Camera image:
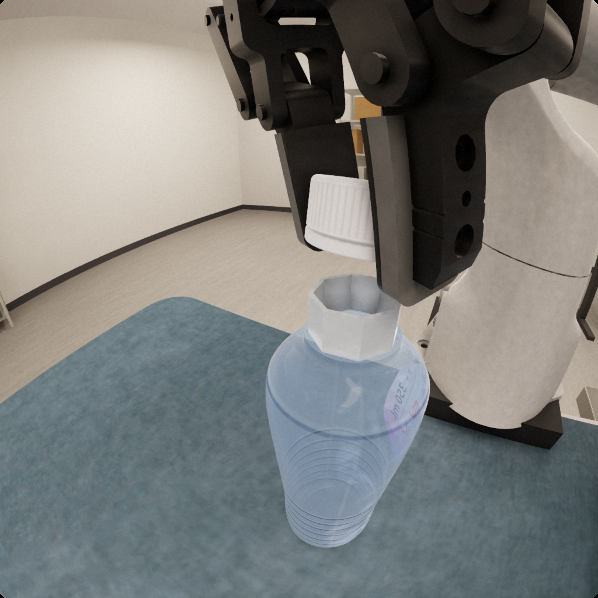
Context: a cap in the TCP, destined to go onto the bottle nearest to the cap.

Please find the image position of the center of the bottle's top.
[356, 292]
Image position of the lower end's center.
[366, 244]
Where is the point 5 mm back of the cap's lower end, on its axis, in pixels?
[368, 226]
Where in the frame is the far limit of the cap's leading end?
[365, 233]
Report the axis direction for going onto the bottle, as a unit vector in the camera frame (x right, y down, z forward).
[0.02, 0.87, 0.49]
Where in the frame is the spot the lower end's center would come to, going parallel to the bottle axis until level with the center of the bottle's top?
[362, 290]
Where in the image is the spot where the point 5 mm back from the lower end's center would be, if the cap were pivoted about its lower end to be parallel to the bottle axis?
[367, 226]
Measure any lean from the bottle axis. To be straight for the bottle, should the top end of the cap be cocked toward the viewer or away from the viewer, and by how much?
Toward the viewer, 5°
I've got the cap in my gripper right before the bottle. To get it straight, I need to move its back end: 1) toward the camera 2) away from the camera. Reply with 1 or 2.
1
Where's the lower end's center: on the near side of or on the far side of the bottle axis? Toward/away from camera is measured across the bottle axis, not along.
far side
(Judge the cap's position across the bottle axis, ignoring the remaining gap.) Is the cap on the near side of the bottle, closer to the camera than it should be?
No
